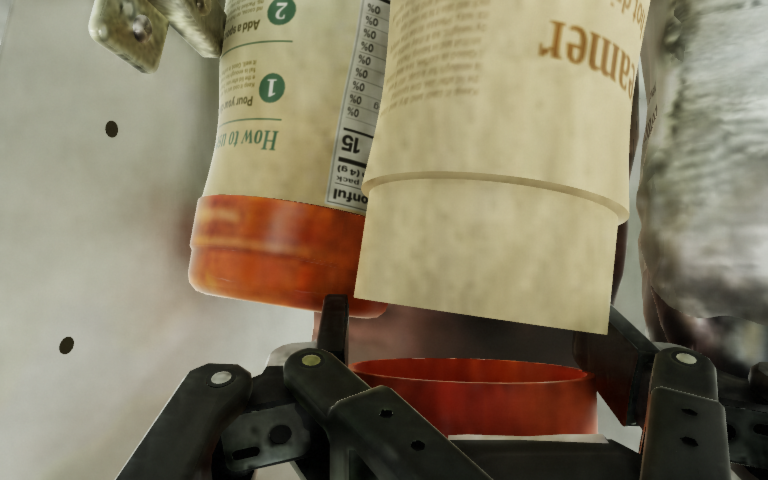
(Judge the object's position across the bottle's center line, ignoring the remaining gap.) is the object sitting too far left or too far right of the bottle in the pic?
too far left

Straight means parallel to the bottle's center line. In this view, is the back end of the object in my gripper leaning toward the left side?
No

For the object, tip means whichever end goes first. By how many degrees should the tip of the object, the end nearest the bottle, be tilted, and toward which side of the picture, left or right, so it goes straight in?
7° to the right
